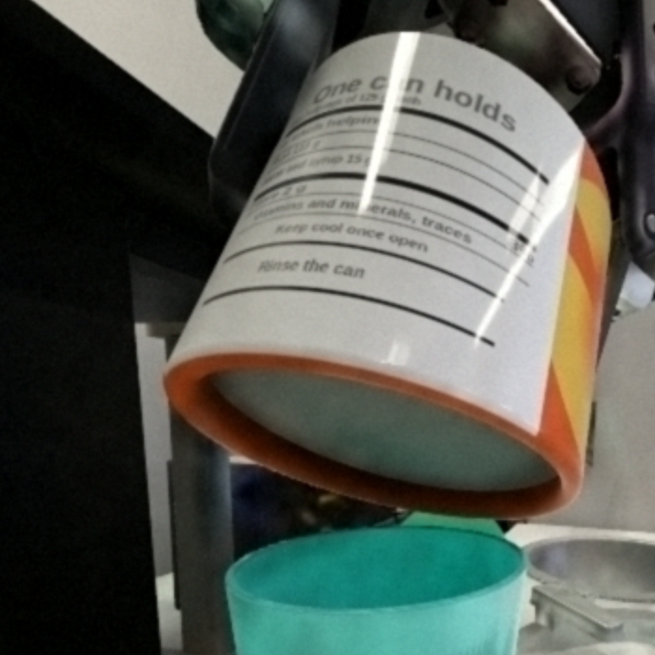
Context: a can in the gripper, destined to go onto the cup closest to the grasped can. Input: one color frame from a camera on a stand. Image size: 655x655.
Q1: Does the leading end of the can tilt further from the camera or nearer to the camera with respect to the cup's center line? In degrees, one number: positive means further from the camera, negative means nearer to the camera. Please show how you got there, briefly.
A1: If it were straight, the can would be seen about 85° from end-on
It's seen about 106° from end-on
Its top leans 106 - 85 = 21° further from the camera, so its leading end points nearer to the camera
Final answer: -21
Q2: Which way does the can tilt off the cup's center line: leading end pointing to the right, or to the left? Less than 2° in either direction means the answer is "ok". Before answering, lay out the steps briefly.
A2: Leading end at (393,470)
50 mm back along its center line: (453,251)
If it were straight, that would be at (394,162)
The difference has a component of 67.0 px to the right
At about 5.6 px/mm, that's 67.0 / 5.6 = 12.0 mm
Its top leans asin(12.0 / 50) = 14° that way, so its leading end points to the left
Final answer: Left
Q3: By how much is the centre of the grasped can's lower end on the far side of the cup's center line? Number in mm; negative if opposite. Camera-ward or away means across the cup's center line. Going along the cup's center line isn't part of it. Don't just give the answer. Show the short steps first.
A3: Leading end at (393,470), cup at (391,554)
Gap along the axis ≈ 15.0 mm
Pushed straight on, it lands at (393,555)
Its miss has a component of 1.0 px nearer to the camera
Scale that way ≈ 1.56 px/mm
Offset = 1.0 / 1.56 = 0.6 mm
Final answer: -0.6
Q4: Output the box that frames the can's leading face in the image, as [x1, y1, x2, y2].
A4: [158, 356, 580, 521]
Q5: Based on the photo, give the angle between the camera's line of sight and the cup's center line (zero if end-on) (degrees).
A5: 74°
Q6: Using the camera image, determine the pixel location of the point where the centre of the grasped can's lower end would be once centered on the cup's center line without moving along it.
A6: (391,470)
